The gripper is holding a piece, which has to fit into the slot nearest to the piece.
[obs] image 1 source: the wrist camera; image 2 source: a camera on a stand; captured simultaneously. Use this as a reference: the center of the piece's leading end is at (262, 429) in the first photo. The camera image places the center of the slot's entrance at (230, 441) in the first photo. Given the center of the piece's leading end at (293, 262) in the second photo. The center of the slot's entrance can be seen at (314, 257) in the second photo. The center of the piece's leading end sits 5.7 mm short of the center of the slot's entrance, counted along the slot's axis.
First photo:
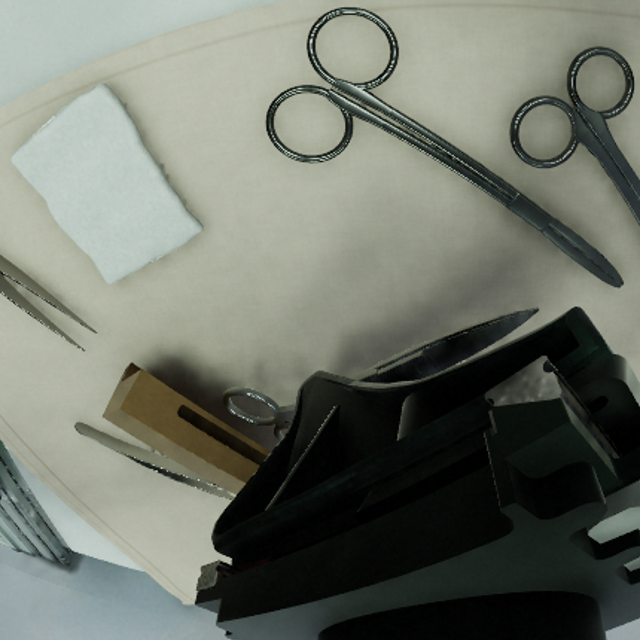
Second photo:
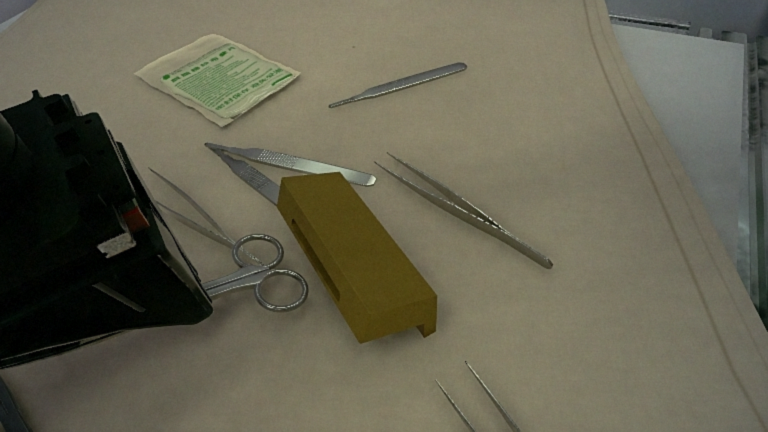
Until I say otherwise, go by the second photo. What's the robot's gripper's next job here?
Tilt the piece's back end 7 degrees toward the top of the picture and 3 degrees to the near side, pivoting on its leading end. Shift the piece 14.9 mm to the near side. Then slide it straight in.
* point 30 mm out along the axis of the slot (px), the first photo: (265, 437)
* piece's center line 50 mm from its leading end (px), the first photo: (329, 401)
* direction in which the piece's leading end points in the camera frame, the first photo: [-0.64, 0.35, 0.68]
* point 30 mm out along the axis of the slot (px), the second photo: (257, 268)
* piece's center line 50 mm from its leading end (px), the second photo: (198, 295)
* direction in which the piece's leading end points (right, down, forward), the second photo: [0.82, -0.27, 0.51]
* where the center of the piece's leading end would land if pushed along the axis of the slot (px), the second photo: (303, 260)
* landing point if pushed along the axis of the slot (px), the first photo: (255, 430)
